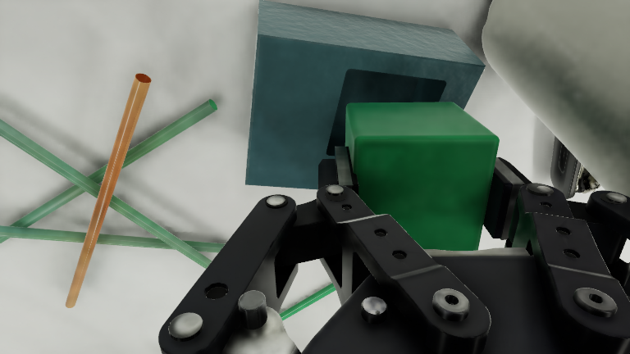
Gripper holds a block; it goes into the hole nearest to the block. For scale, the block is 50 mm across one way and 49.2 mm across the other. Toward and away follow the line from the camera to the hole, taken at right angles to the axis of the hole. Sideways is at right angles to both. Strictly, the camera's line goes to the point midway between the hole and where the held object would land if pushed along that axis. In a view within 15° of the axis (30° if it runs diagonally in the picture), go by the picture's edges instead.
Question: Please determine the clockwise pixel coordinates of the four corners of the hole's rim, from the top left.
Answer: (347, 68), (447, 81), (412, 162), (325, 155)
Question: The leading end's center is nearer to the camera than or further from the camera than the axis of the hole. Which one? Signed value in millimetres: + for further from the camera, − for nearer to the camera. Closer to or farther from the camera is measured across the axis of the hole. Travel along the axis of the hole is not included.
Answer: 6
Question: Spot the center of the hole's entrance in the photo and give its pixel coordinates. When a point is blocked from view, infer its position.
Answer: (383, 120)
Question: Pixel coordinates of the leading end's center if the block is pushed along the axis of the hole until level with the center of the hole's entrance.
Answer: (386, 128)
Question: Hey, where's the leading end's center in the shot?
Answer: (396, 153)
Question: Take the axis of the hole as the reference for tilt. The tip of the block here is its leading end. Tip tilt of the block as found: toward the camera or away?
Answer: As found, the tip is tilted 18° away from the camera.
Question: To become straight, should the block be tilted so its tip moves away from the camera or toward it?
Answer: It should be tilted so its tip moves toward the camera.
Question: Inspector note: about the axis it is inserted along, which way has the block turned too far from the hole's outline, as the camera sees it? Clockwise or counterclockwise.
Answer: counterclockwise
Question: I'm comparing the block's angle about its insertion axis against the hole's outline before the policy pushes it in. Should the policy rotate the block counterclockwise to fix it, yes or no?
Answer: No.
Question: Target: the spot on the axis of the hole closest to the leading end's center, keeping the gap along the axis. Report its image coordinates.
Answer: (392, 144)
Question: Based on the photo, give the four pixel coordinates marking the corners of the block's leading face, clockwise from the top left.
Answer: (346, 102), (454, 101), (441, 198), (343, 199)
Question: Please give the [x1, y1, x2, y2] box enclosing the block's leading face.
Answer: [343, 101, 454, 199]
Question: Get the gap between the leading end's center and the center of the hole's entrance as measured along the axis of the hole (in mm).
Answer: 21 mm
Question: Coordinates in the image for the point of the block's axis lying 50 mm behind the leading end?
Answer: (420, 202)
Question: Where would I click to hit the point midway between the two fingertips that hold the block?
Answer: (403, 164)
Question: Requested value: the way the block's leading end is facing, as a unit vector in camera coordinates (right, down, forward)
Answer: [0.01, -0.42, 0.91]
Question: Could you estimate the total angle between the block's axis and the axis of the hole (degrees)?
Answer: 18°
